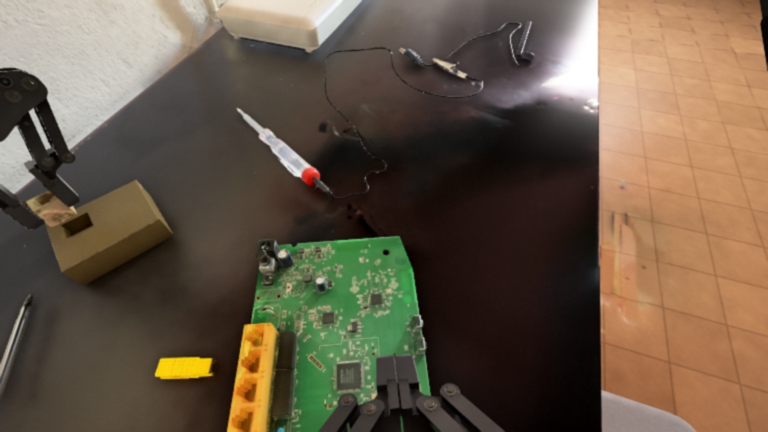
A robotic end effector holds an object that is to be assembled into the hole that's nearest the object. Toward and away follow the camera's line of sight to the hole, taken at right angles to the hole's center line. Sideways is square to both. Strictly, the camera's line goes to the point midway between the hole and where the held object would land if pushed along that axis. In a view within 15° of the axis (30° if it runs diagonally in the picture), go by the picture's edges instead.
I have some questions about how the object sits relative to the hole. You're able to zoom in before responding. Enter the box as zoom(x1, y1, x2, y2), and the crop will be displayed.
zoom(20, 180, 120, 280)
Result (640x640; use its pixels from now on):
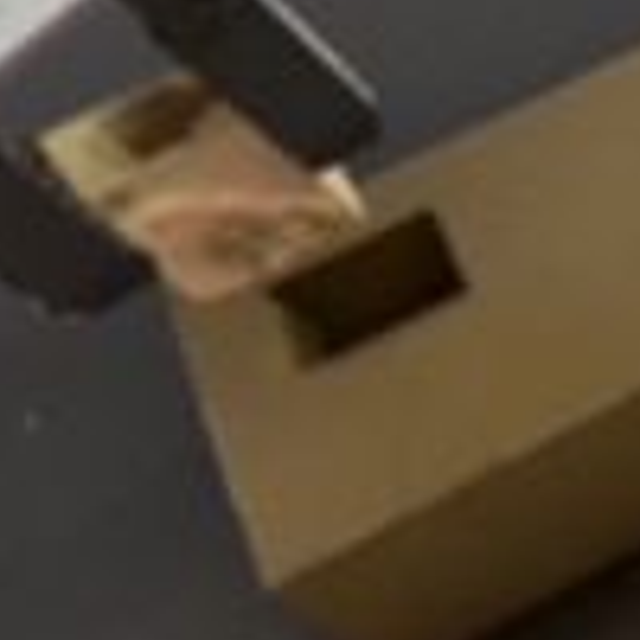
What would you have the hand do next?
Turn the object 3° clockwise, as seen from its top. Then push it straight in.
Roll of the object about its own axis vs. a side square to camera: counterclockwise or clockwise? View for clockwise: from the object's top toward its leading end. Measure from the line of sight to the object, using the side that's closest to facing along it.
clockwise
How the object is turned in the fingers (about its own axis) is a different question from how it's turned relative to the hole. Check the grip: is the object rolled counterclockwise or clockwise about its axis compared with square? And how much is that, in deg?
9° clockwise
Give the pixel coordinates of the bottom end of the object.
(264, 226)
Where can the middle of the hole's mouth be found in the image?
(356, 294)
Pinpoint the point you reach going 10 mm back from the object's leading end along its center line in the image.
(188, 166)
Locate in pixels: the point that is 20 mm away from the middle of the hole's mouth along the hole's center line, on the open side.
(214, 181)
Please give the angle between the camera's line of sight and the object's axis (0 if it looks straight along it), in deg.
56
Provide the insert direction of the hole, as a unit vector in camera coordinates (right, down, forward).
[0.02, 0.59, 0.81]
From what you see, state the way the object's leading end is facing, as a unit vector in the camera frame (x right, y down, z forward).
[0.04, 0.61, 0.79]
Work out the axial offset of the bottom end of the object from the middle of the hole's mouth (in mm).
13
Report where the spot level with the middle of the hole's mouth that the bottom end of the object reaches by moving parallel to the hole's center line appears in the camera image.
(353, 297)
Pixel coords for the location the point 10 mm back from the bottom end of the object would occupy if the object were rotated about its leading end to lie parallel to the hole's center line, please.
(189, 167)
